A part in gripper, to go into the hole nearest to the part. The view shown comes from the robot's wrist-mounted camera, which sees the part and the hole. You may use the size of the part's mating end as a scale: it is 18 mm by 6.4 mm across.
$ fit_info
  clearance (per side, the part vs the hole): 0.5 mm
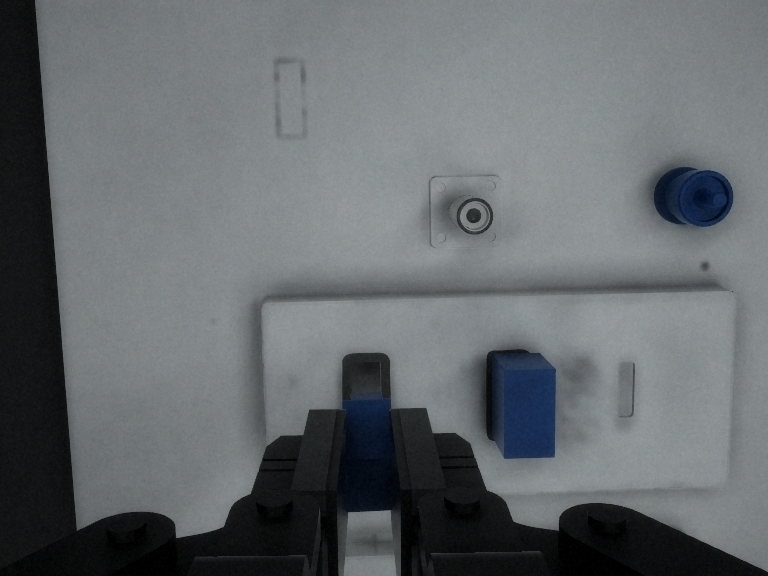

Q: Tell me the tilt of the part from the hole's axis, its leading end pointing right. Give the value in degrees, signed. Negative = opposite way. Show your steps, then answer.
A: Leading end at (368, 433)
20 mm back along its center line: (368, 470)
If it were straight, that would be at (370, 468)
The difference has a component of 2.1 px left
At about 5.47 px/mm, that's 2.1 / 5.47 = 0.4 mm
Its rear end leans asin(0.4 / 20) = 1° that way, so its leading end points right
Final answer: 1
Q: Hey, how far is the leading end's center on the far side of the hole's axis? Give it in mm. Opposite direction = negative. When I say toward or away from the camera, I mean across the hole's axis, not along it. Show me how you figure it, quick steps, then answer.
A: Leading end at (368, 433), hole at (366, 400)
Gap along the axis ≈ 32.8 mm
Pushed straight in, it lands at (365, 390)
Its miss has a component of 9.9 px toward the camera
Scale that way ≈ 3.95 px/mm
Offset = 9.9 / 3.95 = 2.5 mm
Final answer: -2.5
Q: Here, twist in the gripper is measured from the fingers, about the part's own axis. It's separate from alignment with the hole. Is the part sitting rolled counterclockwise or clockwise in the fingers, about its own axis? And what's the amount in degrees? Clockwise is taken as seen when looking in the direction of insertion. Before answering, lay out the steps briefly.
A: Across its leading end, its midline runs from (352, 434) to (383, 432)
Square in the fingers, that would run from (352, 433) to (383, 433)
So it's rolled about 2° counterclockwise
Final answer: Counterclockwise, 2°
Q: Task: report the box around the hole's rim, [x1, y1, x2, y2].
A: [350, 361, 382, 438]
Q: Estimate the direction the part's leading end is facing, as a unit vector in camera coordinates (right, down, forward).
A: [-0.02, -0.17, 0.99]
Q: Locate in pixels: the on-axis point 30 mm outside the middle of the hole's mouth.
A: (369, 440)
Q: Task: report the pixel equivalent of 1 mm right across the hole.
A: 4.1
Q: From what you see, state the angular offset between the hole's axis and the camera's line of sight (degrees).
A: 16°
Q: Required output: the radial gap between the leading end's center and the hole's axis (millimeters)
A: 2.5 mm
